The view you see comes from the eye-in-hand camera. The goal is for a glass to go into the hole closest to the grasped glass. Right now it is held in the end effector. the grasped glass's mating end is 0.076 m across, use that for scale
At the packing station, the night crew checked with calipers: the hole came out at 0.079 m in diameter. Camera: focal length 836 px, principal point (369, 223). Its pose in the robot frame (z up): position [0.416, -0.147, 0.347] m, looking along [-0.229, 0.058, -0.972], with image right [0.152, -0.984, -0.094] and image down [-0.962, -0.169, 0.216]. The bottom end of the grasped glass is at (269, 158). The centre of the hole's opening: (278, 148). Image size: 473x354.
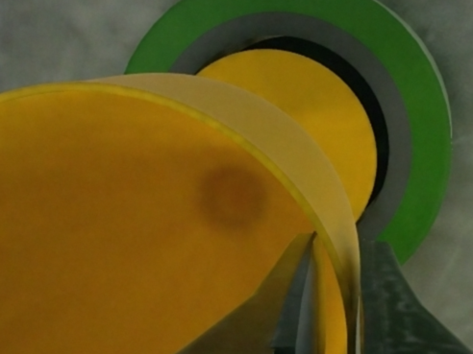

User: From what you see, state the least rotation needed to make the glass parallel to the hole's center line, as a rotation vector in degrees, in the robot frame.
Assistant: [-3, 2, 0]

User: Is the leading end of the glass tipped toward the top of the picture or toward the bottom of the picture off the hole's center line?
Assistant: Up

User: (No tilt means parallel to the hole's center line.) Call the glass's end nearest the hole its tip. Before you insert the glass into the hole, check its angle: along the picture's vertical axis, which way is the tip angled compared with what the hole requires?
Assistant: Up

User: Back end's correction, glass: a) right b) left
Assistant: b

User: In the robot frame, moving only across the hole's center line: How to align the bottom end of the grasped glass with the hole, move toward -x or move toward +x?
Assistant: +x

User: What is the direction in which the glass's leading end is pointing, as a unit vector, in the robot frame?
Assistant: [0.03, 0.05, -1.00]

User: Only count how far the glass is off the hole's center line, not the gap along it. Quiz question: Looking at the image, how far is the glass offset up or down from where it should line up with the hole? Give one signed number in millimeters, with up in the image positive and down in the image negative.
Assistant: -3 mm

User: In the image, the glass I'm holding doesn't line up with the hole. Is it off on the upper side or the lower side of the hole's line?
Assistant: lower

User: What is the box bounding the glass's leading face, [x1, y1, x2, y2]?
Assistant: [163, 48, 376, 261]

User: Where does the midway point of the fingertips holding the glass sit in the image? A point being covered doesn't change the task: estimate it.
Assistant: (340, 225)

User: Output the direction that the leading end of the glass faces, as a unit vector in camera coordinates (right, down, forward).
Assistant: [0.05, -0.25, 0.97]

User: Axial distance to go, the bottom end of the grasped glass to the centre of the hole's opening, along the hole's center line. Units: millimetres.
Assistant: Hard to tell from nearly end-on: about 0 to 20 mm. A side view would settle it.

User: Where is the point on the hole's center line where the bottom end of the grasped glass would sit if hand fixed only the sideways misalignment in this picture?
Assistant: (276, 150)

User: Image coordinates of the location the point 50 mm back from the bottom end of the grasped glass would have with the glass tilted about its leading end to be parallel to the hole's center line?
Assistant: (233, 182)

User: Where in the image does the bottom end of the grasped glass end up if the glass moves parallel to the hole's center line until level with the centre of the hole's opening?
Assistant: (271, 156)

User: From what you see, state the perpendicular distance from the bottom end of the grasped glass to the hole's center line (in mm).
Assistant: 4 mm
